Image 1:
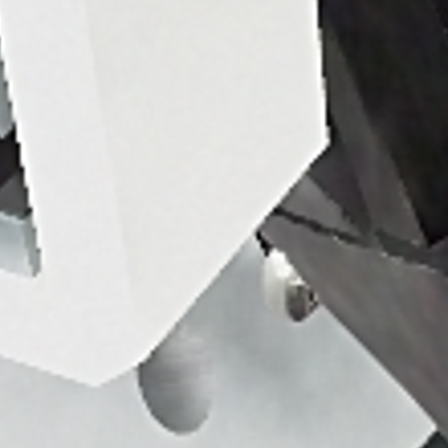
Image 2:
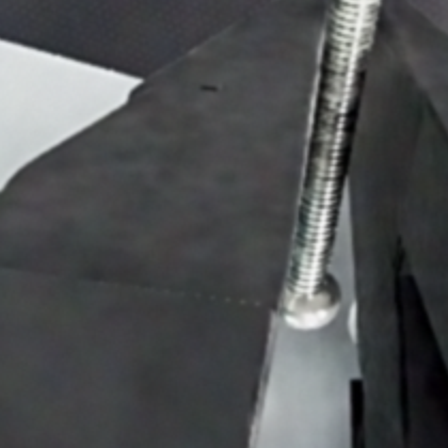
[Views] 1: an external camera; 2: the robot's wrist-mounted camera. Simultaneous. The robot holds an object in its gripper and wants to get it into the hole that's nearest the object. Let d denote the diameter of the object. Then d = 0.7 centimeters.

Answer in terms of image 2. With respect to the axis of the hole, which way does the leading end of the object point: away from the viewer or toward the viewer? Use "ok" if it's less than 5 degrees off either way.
toward
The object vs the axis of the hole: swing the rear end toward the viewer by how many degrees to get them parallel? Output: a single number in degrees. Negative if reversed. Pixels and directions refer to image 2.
27
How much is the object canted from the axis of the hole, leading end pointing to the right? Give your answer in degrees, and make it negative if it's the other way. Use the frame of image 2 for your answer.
-6
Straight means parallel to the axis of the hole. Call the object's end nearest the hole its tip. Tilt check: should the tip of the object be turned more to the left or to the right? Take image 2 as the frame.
right
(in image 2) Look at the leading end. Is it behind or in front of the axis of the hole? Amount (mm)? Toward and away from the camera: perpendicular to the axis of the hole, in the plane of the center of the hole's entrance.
in front, 2 mm
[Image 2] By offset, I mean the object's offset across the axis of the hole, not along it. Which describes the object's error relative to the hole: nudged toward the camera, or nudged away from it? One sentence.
It's nudged toward the camera.
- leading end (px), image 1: [276, 262]
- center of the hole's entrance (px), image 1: [175, 373]
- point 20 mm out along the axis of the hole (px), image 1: [421, 326]
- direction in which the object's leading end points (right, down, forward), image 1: [-0.90, -0.30, 0.32]
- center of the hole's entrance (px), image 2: [393, 323]
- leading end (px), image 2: [298, 310]
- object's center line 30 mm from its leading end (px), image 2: [352, 20]
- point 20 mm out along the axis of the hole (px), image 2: [406, 223]
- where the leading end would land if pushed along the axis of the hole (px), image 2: [298, 334]
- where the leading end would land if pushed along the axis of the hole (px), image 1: [215, 275]
